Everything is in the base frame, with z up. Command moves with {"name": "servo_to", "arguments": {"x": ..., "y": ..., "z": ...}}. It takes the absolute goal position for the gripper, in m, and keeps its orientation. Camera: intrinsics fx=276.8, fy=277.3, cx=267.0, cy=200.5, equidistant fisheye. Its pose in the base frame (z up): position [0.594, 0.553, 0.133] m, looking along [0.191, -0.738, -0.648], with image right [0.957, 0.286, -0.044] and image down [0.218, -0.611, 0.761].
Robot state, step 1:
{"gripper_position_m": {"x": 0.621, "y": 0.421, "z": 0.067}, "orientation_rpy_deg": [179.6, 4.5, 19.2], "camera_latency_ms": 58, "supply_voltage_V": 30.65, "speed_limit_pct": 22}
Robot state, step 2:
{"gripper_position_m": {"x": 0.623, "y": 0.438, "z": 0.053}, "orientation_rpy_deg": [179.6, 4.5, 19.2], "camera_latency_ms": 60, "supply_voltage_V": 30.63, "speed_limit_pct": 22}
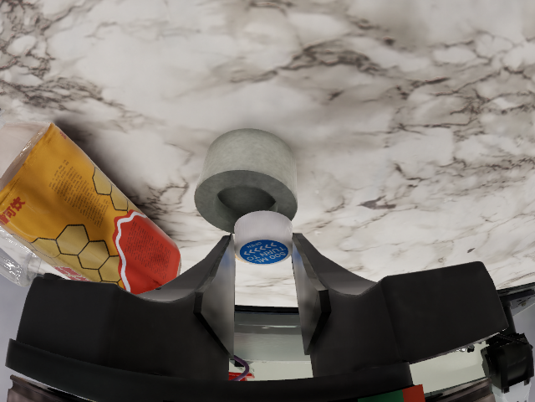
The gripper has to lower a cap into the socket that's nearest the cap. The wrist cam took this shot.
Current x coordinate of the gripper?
0.623 m
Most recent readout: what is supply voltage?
30.63 V
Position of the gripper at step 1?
{"x": 0.621, "y": 0.421, "z": 0.067}
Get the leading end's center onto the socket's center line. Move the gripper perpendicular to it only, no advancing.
{"name": "servo_to", "arguments": {"x": 0.610, "y": 0.449, "z": 0.053}}
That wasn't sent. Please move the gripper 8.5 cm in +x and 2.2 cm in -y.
{"name": "servo_to", "arguments": {"x": 0.708, "y": 0.416, "z": 0.053}}
